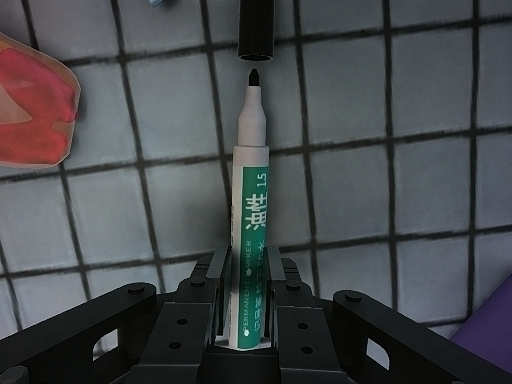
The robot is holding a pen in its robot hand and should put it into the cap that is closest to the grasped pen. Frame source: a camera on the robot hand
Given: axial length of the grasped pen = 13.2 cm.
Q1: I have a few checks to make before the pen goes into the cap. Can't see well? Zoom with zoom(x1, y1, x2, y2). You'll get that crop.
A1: zoom(200, 30, 320, 150)
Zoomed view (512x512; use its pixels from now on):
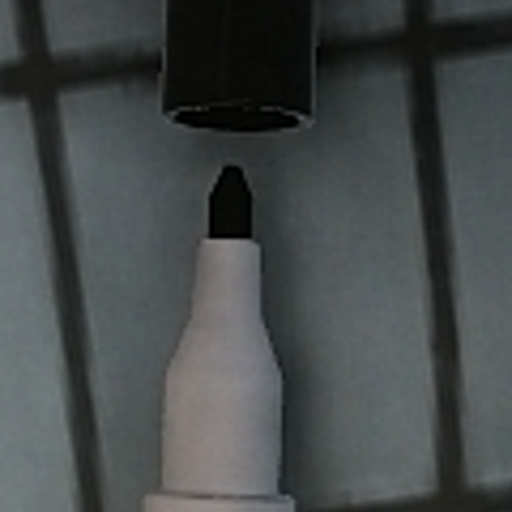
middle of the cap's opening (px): (237, 119)
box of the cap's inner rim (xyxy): [177, 107, 298, 130]
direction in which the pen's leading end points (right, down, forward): [0.04, -0.98, -0.18]
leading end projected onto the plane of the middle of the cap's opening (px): (233, 114)
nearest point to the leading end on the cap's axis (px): (236, 170)

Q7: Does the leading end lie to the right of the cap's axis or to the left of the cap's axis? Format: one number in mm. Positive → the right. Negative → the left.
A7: -0.4

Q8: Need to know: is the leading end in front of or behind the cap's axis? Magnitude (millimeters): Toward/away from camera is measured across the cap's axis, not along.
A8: Unclear from this view: somewhere between 6.0 mm in front and 5.0 mm behind. A closer look or another angle would help.

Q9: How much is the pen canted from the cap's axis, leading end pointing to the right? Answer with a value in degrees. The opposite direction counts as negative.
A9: 1
